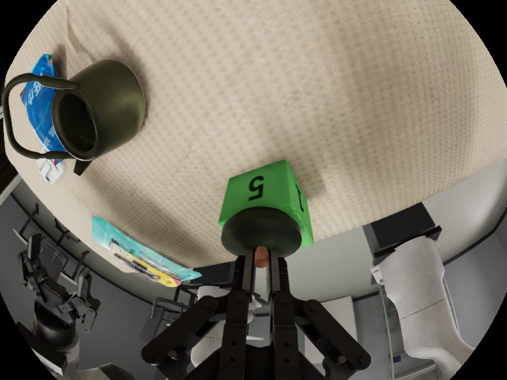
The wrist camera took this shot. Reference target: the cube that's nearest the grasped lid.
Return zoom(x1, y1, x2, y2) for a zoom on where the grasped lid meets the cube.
zoom(140, 120, 330, 310)
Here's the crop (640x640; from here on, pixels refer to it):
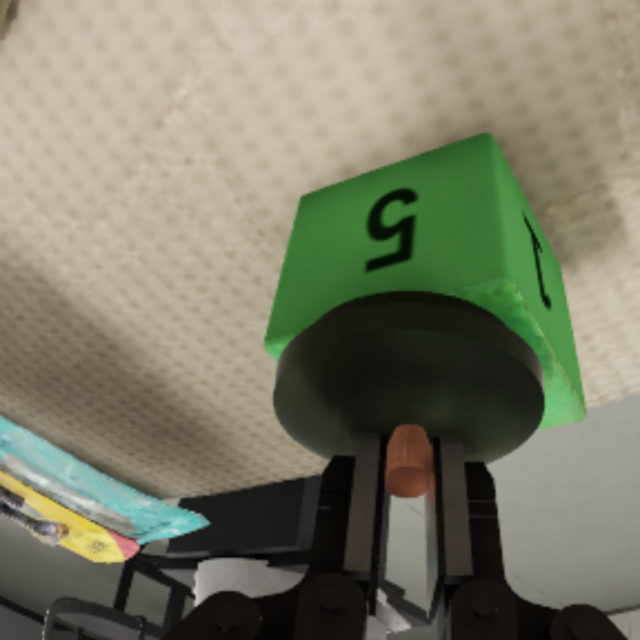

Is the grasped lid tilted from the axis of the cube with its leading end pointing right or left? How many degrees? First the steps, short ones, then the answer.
Leading end at (409, 366)
30 mm back along its center line: (406, 471)
If it were straight, that would be at (404, 471)
The difference has a component of 2.0 px right
At about 4.44 px/mm, that's 2.0 / 4.44 = 0.5 mm
Its rear end leans asin(0.5 / 30) = 1° that way, so its leading end points left
Final answer: 1° left

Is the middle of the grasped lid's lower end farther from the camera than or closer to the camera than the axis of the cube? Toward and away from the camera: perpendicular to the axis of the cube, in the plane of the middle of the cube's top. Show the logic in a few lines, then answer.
Leading end at (409, 366), cube at (435, 390)
Gap along the axis ≈ 1.9 mm
Pushed straight on, it lands at (410, 360)
Its miss has a component of 29.1 px closer to the camera
Scale that way ≈ 2.22 px/mm
Offset = 29.1 / 2.22 = 13.1 mm
Final answer: closer

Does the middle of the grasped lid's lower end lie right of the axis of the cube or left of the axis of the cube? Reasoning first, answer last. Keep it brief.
Leading end at (409, 366), cube at (435, 390)
Gap along the axis ≈ 1.9 mm
Pushed straight on, it lands at (410, 360)
Its miss has a component of 26.1 px left
Scale that way ≈ 3.8 px/mm
Offset = 26.1 / 3.8 = 6.9 mm
Final answer: left
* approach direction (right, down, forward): [0.06, -0.66, 0.75]
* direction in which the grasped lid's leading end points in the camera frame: [0.05, -0.66, 0.75]
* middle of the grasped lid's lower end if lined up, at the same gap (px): (435, 396)
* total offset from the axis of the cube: 14.8 mm
